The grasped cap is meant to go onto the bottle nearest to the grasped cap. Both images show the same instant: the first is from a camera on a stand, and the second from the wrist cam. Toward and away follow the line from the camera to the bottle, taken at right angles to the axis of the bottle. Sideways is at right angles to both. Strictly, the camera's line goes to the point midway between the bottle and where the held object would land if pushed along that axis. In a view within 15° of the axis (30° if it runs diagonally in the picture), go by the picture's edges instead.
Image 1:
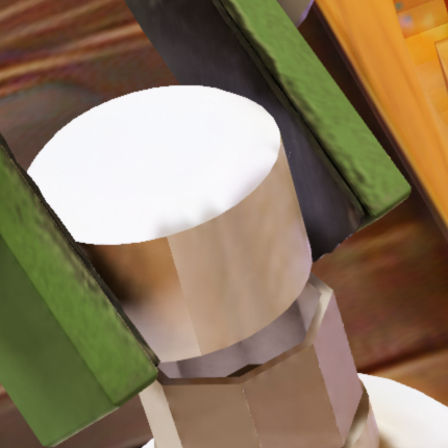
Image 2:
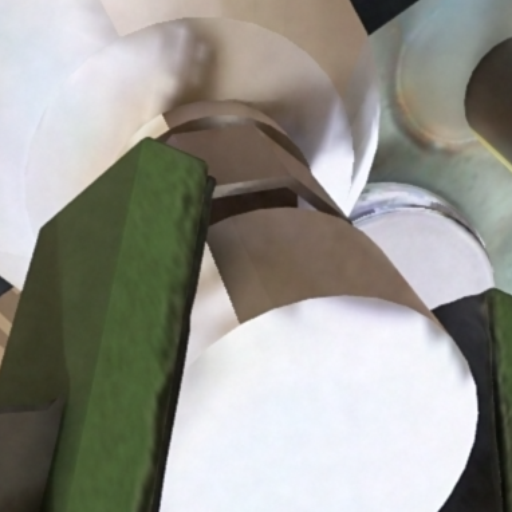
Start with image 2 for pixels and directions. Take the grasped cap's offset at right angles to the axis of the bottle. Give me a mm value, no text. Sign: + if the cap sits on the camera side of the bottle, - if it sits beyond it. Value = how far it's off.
-4.0
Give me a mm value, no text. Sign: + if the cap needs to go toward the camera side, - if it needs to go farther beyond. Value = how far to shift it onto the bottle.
4.0
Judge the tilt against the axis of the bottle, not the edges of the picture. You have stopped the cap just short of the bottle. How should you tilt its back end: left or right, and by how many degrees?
Right, 2°
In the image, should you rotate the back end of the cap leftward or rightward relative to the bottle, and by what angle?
Rightward, 2°
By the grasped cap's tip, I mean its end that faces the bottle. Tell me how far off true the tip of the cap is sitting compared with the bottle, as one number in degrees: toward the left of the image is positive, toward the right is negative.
-2°
